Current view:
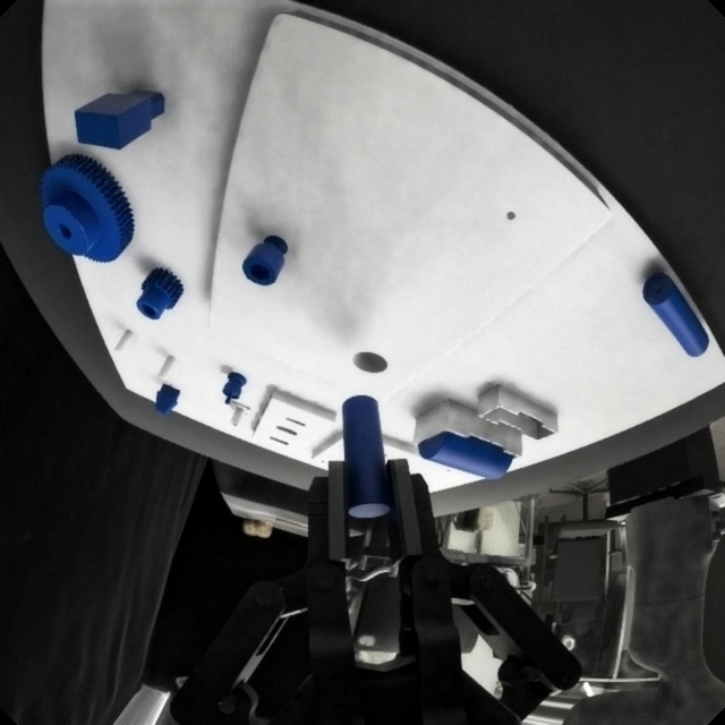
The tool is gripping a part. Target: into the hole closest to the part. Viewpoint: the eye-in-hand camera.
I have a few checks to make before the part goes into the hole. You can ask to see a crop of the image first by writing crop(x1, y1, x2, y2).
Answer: crop(260, 340, 490, 570)
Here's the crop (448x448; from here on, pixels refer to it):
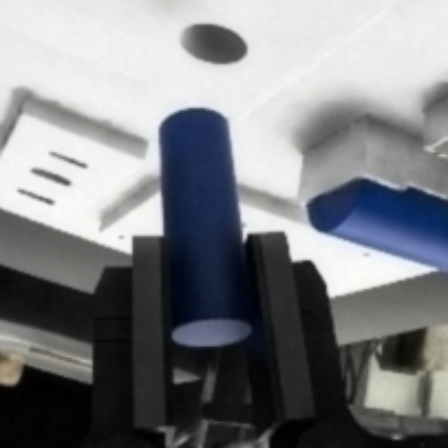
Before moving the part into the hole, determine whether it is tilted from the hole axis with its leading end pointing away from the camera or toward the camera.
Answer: away
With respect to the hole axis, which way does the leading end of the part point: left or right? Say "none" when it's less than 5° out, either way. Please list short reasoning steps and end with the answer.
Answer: Leading end at (194,128)
30 mm back along its center line: (203,245)
If it were straight, that would be at (165,253)
The difference has a component of 35.4 px right
At about 4.89 px/mm, that's 35.4 / 4.89 = 7.2 mm
Its tail end leans asin(7.2 / 30) = 14° that way, so its leading end points left
Final answer: left
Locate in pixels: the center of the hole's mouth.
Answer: (212,44)
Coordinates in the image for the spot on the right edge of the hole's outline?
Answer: (246,52)
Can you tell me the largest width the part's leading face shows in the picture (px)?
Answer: 71
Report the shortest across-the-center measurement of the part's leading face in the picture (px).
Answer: 43
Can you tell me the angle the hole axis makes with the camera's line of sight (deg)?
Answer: 57
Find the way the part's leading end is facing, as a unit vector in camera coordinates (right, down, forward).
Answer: [-0.07, -0.71, 0.70]
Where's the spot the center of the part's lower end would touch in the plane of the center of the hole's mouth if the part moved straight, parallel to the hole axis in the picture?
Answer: (213,45)
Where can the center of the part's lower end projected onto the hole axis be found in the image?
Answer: (193,128)
